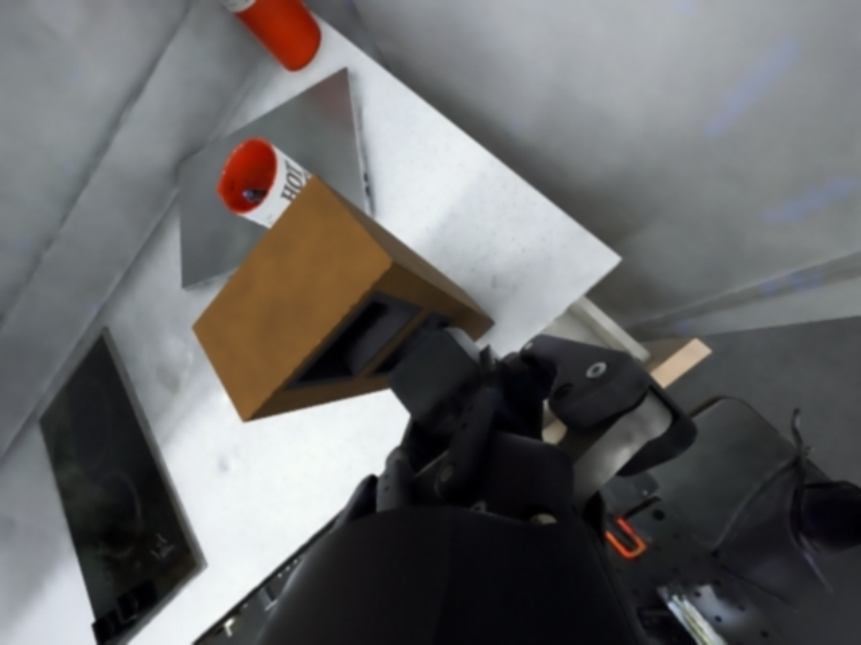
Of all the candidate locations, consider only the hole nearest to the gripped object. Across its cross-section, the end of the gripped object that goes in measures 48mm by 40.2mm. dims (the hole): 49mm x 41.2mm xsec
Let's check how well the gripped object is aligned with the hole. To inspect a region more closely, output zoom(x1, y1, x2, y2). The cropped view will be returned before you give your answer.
zoom(340, 240, 500, 400)
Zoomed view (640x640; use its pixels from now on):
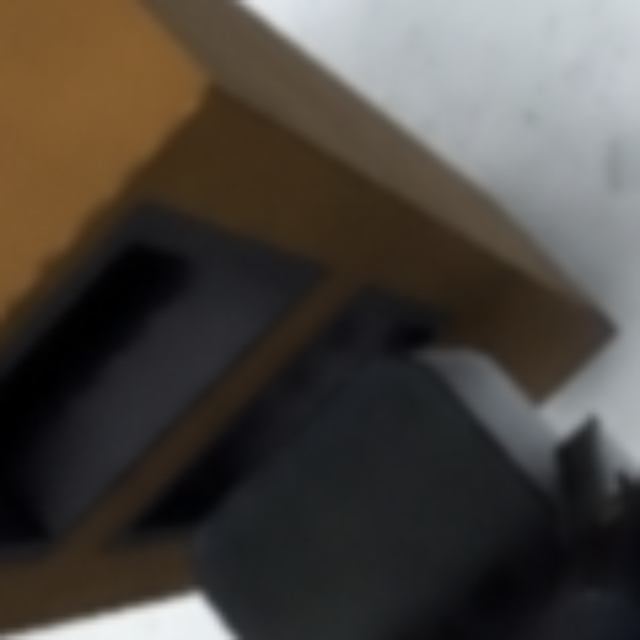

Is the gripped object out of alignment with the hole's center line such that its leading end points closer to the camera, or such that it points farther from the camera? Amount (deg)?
Closer, 4°

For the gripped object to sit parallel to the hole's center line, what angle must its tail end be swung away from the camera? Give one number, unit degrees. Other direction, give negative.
-4

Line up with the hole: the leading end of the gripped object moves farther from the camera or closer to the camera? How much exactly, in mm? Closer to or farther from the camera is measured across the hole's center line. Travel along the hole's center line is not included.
Unclear from this view: somewhere between 3.0 mm farther and 16.0 mm farther. I'd look again from closer, or from another side.

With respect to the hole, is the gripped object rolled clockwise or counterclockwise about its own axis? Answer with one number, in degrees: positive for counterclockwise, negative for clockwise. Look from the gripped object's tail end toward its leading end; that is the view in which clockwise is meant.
2
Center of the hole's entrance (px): (293, 425)
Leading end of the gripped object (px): (327, 431)
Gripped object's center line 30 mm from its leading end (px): (453, 581)
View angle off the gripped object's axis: 79°
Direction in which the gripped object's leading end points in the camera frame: [-0.64, -0.74, 0.23]
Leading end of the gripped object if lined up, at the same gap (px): (317, 454)
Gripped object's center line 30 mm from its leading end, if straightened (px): (452, 581)
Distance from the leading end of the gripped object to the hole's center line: 8.4 mm
